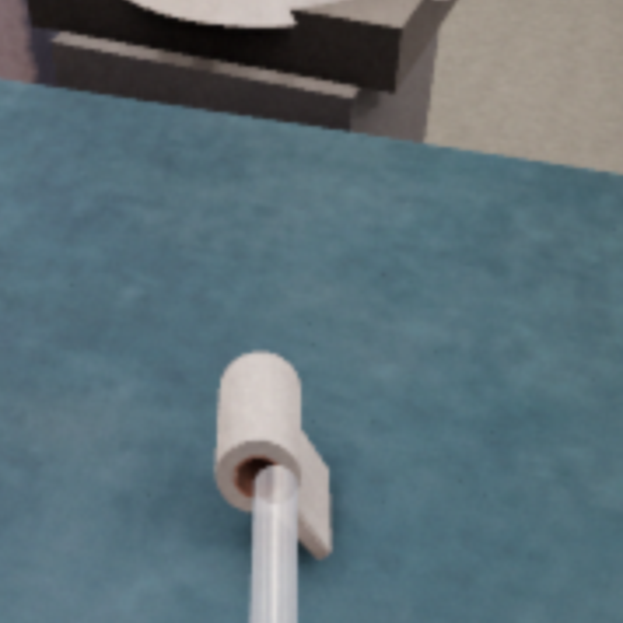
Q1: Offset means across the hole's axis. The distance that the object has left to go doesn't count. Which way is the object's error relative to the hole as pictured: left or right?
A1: Right

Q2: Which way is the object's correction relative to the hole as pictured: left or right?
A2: Left

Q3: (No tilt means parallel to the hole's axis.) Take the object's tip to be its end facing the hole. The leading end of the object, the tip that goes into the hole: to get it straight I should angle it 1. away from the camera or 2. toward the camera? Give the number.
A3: 2

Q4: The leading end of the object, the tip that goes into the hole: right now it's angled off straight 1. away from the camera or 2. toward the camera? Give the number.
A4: 1

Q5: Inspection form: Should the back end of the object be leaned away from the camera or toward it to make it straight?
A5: The back end should be leaned 6° away from the camera.
